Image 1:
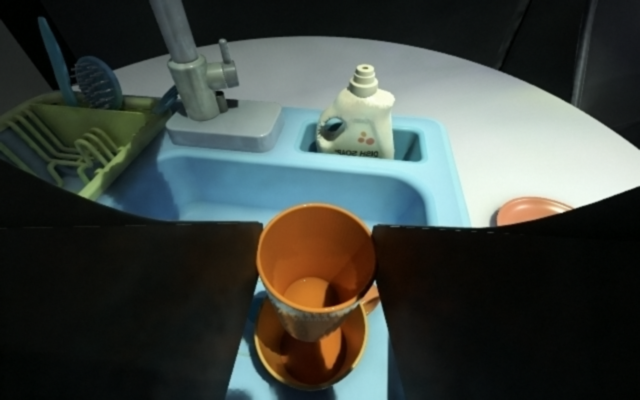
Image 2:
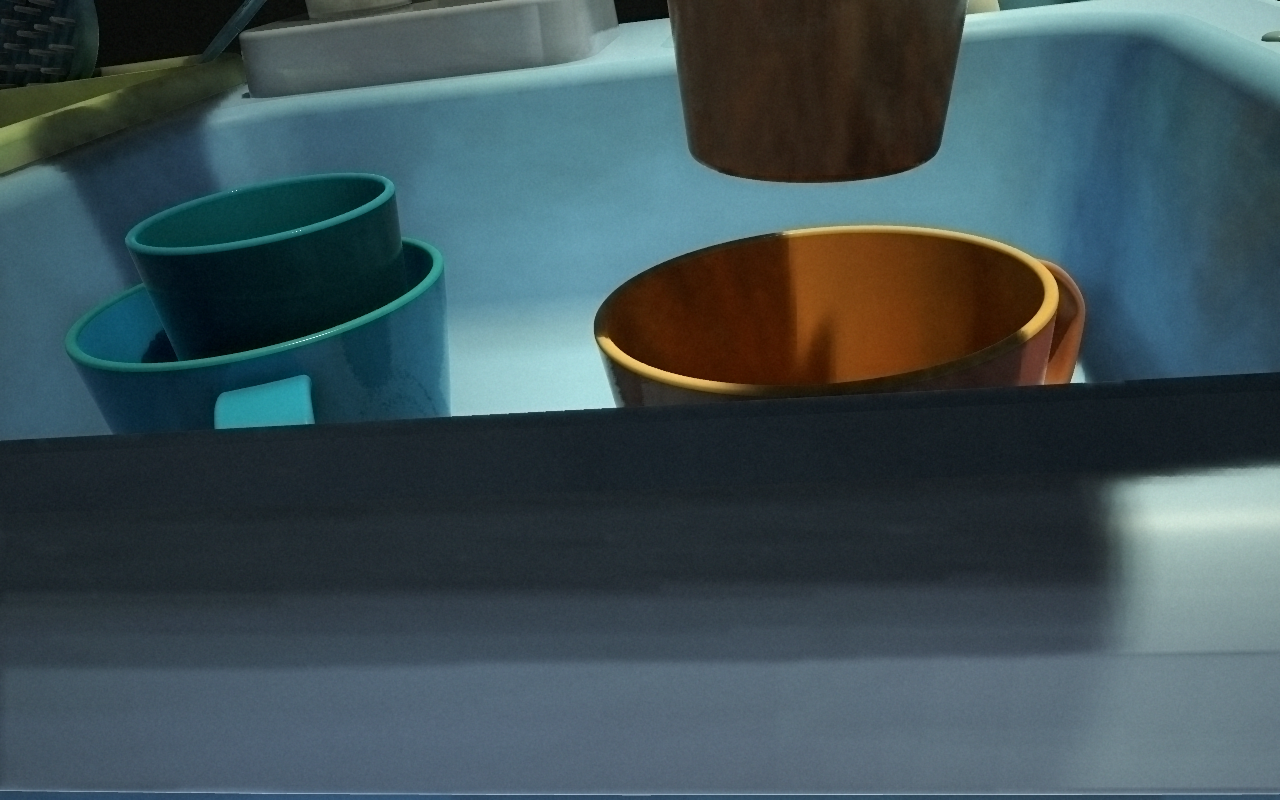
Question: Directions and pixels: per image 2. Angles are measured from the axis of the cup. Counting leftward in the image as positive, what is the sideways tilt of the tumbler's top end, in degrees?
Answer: -4.9°

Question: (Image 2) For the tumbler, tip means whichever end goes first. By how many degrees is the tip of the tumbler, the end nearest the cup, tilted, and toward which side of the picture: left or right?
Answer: 4.9° to the left

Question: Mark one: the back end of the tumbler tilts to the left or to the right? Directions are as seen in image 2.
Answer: right
